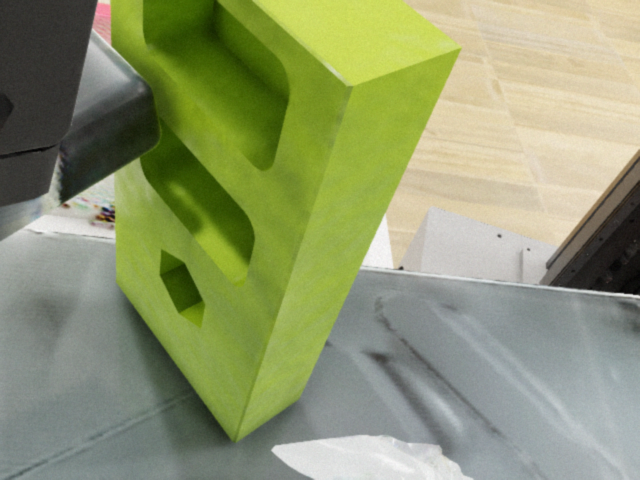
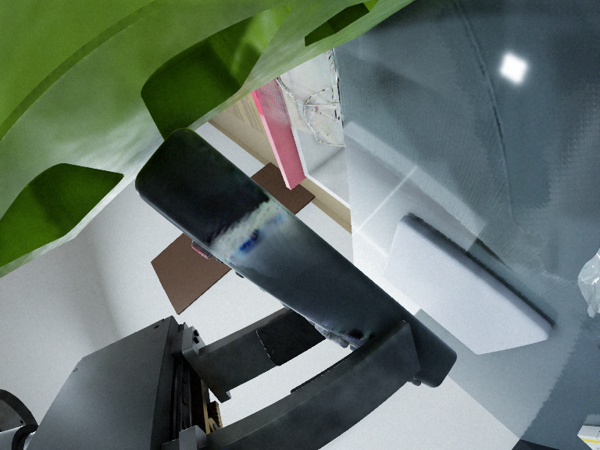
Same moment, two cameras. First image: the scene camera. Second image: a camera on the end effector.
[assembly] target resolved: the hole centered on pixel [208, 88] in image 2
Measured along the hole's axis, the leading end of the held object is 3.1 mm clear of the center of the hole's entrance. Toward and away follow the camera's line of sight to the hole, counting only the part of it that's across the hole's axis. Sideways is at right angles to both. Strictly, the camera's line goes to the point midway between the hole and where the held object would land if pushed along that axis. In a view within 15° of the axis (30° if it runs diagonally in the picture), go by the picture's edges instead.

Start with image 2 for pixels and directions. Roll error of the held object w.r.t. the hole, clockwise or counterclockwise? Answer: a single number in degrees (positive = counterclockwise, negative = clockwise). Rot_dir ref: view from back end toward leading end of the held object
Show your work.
Across its leading end, its midline runs from x=143, y=187 to x=181, y=140
Matched to the hole, that would run from x=144, y=187 to x=181, y=140
So it's rolled about 2° clockwise
Answer: -2
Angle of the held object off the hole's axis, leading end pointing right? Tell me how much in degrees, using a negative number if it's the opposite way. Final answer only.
-13
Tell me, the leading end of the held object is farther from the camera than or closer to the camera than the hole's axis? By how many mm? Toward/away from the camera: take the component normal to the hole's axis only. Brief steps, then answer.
Image 2: leading end at x=162, y=163, hole at x=208, y=88
Image 1: leading end at x=112, y=63, hole at x=191, y=196
Let g be the gap along the axis, d the offset away from image 2's camera, and s the offset to the right in image 2
s ≈ -20.9 mm
In image 2 it looks 9.7 mm out along the axis: 0.97 g + 0.24 d + 0.04 s = 9.7
In image 1 it looks -37.7 mm across the axis (down is positive): -0.75 d + 0.66 s = -37.7
Solving: g = 3.0 mm, d = 31.9 mm
Answer: 31.9 mm farther
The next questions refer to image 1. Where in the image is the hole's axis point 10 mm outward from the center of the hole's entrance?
x=157, y=210
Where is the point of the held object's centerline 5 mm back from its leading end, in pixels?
x=94, y=73
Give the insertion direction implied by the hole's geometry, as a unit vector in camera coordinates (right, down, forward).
[0.74, -0.39, 0.55]
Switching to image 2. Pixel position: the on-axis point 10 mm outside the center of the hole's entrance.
x=234, y=124
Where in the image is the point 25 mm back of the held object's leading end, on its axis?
x=220, y=210
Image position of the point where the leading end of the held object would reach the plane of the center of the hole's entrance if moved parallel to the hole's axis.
x=157, y=156
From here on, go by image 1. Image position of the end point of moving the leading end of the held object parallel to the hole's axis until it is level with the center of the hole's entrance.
x=123, y=61
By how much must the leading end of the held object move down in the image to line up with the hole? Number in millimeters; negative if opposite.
36.8
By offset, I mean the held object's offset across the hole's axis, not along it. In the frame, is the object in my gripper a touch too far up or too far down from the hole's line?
up
